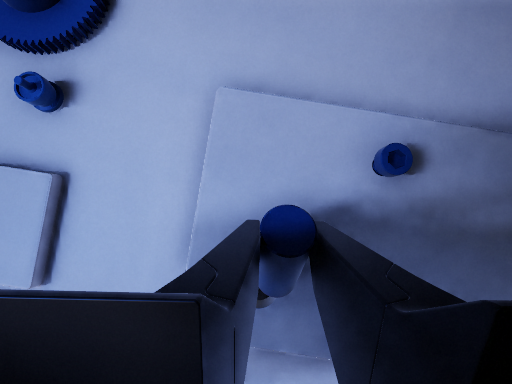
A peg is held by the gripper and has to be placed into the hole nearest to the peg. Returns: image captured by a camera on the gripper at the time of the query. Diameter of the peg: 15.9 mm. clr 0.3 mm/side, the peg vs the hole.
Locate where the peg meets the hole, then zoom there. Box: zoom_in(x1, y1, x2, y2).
zoom_in(130, 174, 340, 384)
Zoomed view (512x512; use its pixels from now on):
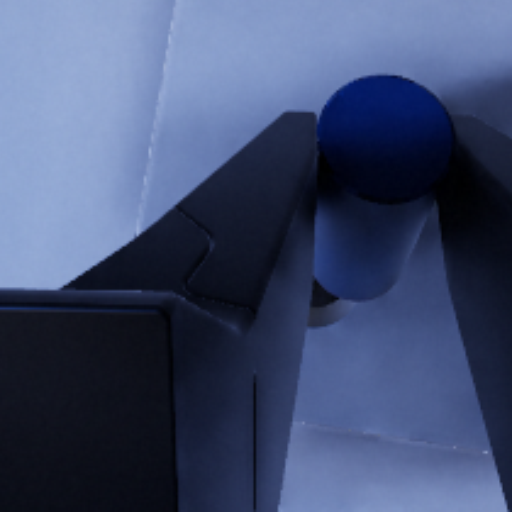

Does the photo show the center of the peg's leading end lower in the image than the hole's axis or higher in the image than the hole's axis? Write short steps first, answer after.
Leading end at (356, 252), hole at (313, 276)
Gap along the axis ≈ 6.3 mm
Pushed straight in, it lands at (353, 245)
Its miss has a component of 30.8 px up in the image
Scale that way ≈ 6.0 px/mm
Offset = 30.8 / 6.0 = 5.1 mm
=> higher

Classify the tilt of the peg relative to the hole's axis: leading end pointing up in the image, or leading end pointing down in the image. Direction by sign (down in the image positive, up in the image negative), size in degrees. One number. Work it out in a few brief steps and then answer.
Leading end at (356, 252)
30 mm back along its center line: (371, 191)
If it were straight, that would be at (372, 293)
The difference has a component of 98.4 px up in the image
At about 7.78 px/mm, that's 98.4 / 7.78 = 12.6 mm
Its back end leans asin(12.6 / 30) = 25° that way, so its leading end points down in the image
=> 25

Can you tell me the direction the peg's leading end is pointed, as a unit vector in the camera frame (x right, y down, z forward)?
[-0.02, 0.48, 0.88]
